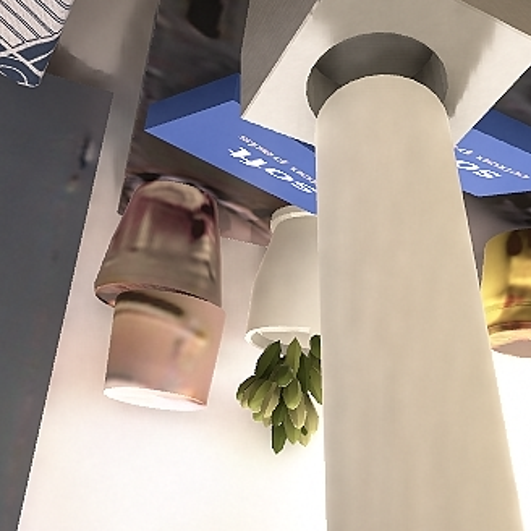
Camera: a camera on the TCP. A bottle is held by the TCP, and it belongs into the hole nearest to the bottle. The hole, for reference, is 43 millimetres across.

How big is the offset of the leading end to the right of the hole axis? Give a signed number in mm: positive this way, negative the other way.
0.0

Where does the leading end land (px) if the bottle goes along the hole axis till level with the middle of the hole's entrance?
(380, 120)

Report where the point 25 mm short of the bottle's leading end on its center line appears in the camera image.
(387, 185)

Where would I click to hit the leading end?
(382, 132)

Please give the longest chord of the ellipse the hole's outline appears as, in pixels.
142

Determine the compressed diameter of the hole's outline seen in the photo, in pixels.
107

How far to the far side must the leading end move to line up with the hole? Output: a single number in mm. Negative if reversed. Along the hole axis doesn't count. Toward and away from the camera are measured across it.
-12.7

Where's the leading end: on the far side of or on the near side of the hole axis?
far side

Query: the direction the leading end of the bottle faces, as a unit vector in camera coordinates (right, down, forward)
[-0.09, -0.76, 0.64]

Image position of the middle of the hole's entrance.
(377, 90)

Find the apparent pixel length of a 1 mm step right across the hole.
3.3

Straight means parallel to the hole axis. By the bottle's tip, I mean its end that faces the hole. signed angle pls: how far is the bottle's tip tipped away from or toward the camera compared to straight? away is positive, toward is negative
+8°

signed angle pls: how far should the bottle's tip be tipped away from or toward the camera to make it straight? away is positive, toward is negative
-8°
